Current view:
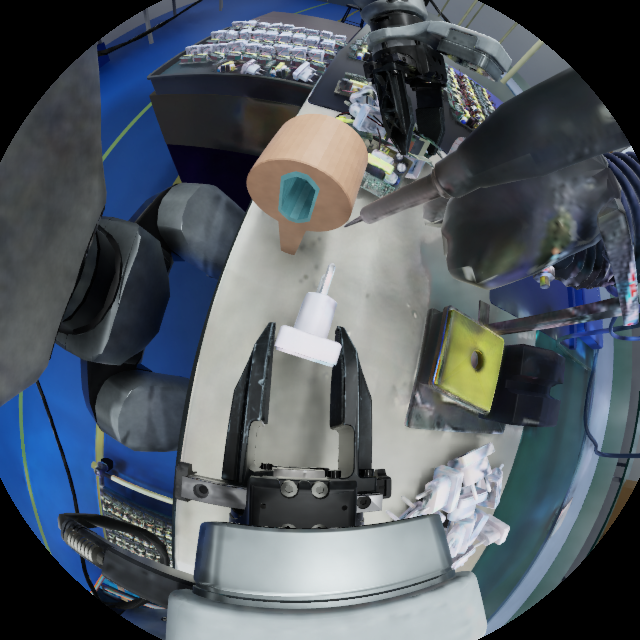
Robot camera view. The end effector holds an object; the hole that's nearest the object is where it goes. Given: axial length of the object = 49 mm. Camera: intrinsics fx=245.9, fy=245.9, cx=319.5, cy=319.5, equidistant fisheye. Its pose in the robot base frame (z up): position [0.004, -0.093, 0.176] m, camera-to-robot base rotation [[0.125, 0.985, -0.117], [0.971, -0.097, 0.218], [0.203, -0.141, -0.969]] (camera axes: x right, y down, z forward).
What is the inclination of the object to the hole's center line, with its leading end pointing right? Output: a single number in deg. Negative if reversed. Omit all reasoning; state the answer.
0

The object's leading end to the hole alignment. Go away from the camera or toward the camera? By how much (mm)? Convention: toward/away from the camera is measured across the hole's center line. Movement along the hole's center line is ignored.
toward, 16 mm

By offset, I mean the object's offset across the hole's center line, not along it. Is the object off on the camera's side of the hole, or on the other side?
the other side

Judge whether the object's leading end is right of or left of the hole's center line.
right

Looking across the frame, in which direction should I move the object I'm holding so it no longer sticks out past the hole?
To the left.

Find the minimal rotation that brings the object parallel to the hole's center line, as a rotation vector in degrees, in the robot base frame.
[-1, -2, 0]

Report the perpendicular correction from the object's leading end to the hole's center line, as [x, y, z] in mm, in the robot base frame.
[-12.3, -26.3, 15.5]

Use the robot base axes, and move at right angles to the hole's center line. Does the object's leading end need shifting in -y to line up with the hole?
yes
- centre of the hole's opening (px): (296, 200)
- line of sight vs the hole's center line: 54 degrees
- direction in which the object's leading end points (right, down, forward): [0.30, -0.94, 0.17]
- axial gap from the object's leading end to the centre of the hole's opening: 24 mm
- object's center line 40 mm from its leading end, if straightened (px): (305, 341)
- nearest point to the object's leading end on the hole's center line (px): (279, 238)
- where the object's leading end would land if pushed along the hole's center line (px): (340, 233)
